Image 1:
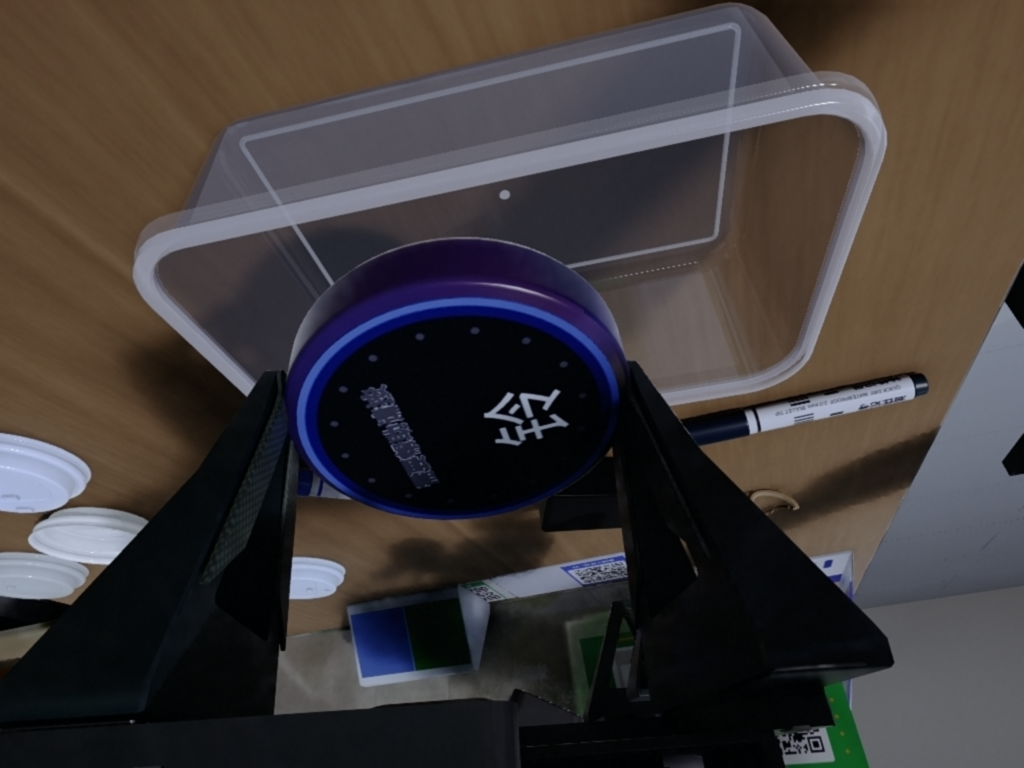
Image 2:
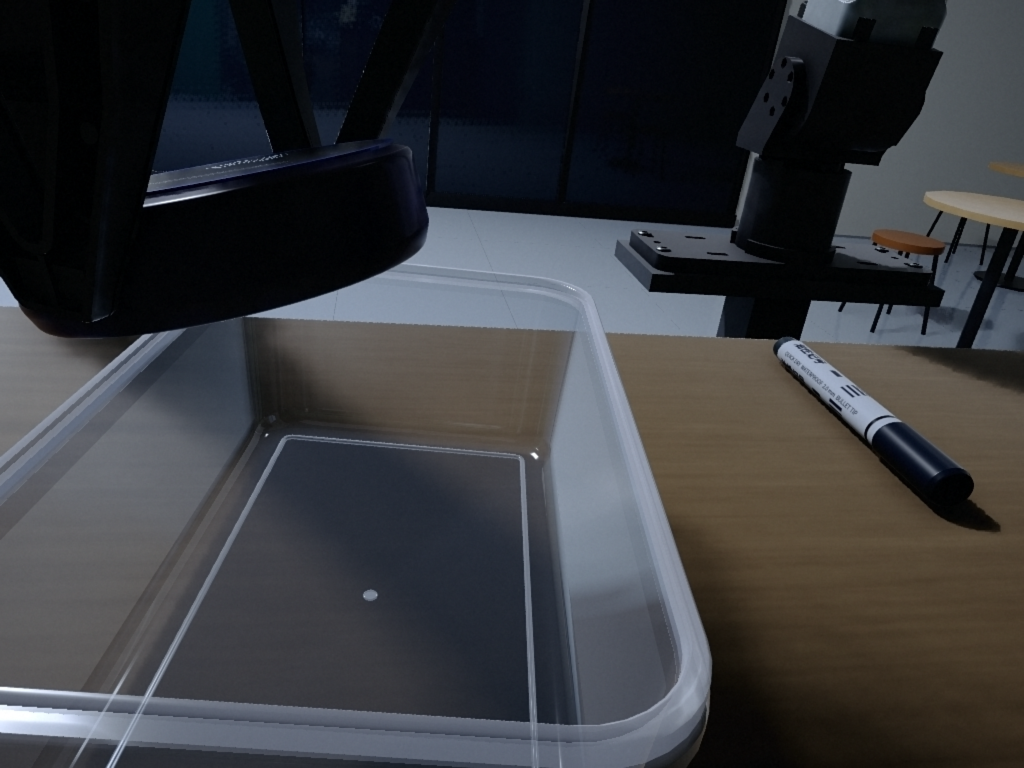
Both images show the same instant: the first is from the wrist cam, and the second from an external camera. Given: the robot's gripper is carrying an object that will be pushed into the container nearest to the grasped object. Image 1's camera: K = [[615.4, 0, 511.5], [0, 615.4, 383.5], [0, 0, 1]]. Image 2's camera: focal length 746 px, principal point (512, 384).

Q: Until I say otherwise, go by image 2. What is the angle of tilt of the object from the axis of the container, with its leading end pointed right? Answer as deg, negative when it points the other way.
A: +14
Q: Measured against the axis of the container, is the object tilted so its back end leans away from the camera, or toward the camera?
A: Away
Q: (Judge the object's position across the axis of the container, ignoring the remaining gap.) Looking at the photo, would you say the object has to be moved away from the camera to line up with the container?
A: Yes
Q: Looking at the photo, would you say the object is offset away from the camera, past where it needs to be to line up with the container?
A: No
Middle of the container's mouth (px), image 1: (518, 334)
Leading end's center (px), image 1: (459, 368)
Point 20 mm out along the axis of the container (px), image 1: (524, 386)
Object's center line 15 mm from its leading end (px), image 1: (460, 408)
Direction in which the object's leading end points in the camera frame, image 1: [-0.09, -0.66, 0.75]
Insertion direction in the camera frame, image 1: [-0.07, -0.83, 0.55]
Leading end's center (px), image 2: (246, 274)
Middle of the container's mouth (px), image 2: (377, 380)
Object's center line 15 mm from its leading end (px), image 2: (225, 201)
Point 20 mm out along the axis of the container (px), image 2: (380, 301)
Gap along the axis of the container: 28.1 mm
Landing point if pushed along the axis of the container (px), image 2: (251, 394)
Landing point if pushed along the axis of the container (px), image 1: (456, 288)
